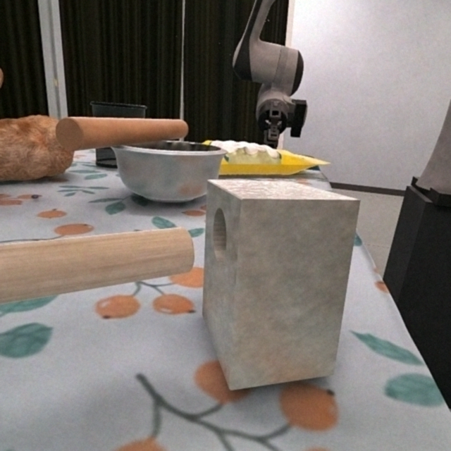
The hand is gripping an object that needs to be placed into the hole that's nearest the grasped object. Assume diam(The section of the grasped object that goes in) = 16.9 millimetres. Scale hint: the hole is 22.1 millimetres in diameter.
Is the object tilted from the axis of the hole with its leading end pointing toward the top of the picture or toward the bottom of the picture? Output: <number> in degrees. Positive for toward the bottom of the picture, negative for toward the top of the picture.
-5
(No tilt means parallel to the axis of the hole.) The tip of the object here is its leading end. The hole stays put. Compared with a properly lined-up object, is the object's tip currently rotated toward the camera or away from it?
The tip is rotated 13° away from the camera.
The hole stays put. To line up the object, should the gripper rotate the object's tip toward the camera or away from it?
Rotate the tip 13° toward the camera.
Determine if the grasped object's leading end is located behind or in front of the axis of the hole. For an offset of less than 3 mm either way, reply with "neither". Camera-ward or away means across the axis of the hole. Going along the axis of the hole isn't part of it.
in front
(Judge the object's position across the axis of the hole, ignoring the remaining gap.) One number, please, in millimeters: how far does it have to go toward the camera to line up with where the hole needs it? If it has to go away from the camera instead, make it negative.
-4 mm
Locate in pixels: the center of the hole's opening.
(219, 235)
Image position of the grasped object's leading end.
(186, 249)
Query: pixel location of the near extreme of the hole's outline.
(226, 235)
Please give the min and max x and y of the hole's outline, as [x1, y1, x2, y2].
[213, 207, 226, 263]
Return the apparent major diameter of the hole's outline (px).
56 px
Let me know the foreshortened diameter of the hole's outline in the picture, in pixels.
13 px
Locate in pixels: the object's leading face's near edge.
(195, 249)
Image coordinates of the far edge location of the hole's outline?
(213, 236)
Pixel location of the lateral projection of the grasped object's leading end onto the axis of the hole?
(184, 236)
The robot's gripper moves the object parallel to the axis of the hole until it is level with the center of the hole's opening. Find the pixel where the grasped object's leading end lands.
(222, 248)
